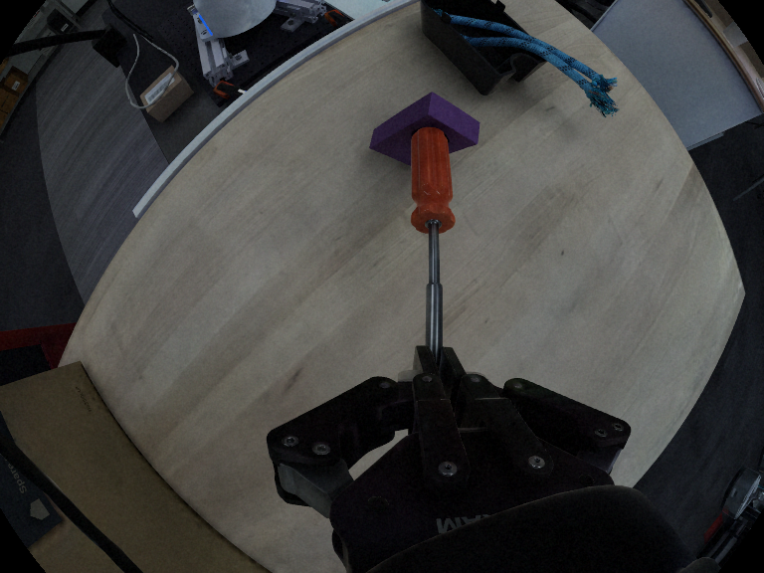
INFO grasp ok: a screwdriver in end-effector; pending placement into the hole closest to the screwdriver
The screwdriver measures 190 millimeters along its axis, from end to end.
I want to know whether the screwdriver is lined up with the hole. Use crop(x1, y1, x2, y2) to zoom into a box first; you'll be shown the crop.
crop(340, 40, 550, 250)
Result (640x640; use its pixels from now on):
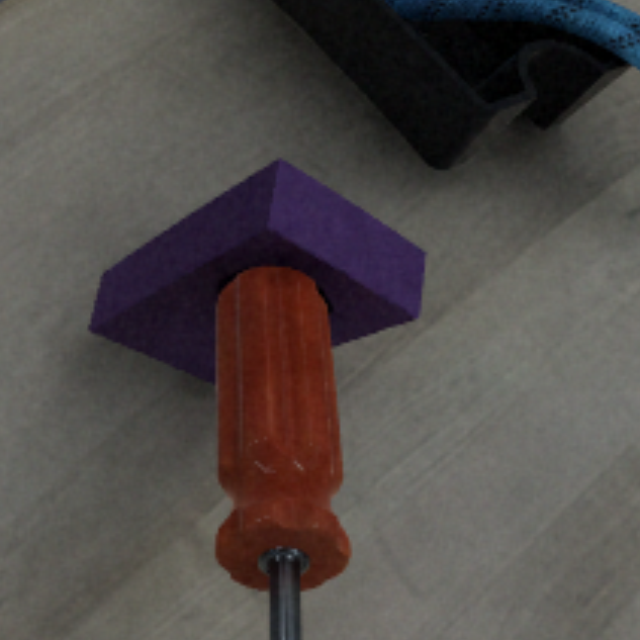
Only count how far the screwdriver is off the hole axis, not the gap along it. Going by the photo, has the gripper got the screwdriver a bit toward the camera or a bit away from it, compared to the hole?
A bit toward the camera, 8 mm.
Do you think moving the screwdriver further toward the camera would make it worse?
Yes
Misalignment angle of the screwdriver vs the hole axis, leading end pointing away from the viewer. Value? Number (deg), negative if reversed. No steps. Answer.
19
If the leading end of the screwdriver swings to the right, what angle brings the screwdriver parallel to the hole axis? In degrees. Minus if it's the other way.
9
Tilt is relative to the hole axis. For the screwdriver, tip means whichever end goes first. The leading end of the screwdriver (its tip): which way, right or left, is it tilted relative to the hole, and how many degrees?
Left, 9°
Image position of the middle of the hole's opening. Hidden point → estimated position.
(274, 298)
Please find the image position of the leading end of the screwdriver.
(271, 297)
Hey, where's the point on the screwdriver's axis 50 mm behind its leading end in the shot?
(278, 437)
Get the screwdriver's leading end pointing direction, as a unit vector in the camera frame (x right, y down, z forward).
[0.05, -0.94, 0.34]
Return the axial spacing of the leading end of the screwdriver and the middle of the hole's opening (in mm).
4 mm
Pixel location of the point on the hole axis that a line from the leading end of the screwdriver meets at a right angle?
(272, 311)
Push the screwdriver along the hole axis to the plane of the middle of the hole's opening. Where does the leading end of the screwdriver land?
(273, 284)
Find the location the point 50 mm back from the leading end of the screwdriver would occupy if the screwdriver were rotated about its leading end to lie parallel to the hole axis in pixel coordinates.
(240, 464)
